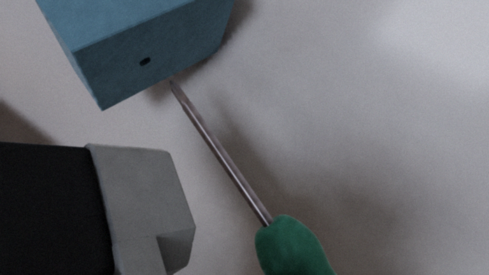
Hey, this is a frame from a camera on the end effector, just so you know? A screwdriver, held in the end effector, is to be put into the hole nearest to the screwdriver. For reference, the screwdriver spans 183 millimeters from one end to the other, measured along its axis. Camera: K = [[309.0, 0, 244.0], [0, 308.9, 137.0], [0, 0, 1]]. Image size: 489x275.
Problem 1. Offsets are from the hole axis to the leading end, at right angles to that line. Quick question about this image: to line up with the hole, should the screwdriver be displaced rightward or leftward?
It should be displaced leftward.
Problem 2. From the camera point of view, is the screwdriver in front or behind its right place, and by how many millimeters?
In front, 2.7 mm
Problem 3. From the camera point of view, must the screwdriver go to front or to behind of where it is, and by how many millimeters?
To behind, 2.7 mm
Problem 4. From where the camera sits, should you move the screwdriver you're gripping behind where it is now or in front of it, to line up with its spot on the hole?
Behind
